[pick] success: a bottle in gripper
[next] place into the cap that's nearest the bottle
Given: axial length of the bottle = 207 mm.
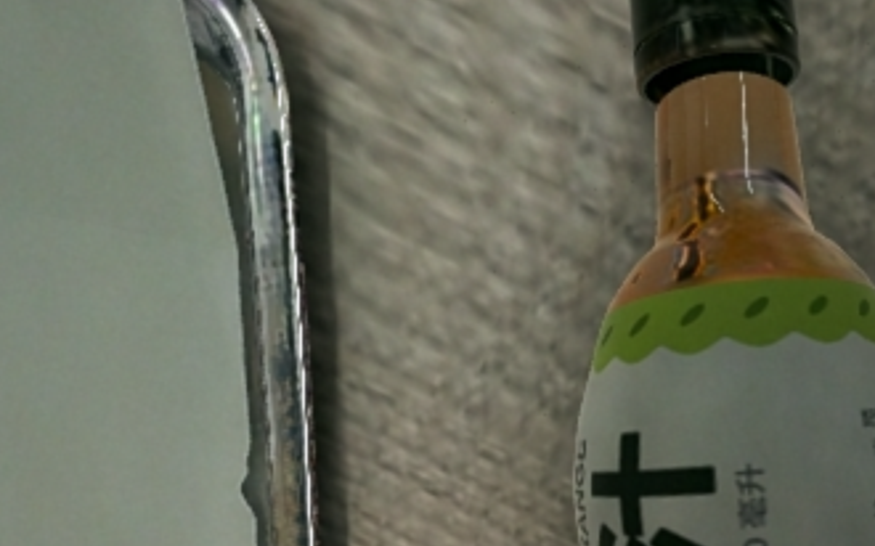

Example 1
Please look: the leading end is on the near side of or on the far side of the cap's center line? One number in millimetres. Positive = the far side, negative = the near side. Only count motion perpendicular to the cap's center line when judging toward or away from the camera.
-2
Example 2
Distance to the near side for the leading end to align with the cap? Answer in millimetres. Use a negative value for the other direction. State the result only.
-2
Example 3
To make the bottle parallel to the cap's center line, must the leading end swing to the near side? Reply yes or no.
yes
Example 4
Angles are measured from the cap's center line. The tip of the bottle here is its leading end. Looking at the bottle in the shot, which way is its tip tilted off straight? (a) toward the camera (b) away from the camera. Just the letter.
b
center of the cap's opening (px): x=718, y=84
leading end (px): x=723, y=113
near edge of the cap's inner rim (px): x=715, y=53
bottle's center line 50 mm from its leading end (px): x=745, y=376
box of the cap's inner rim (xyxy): [645, 52, 793, 110]
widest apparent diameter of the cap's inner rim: 150 px
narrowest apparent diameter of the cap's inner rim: 54 px
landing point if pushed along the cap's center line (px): x=720, y=80
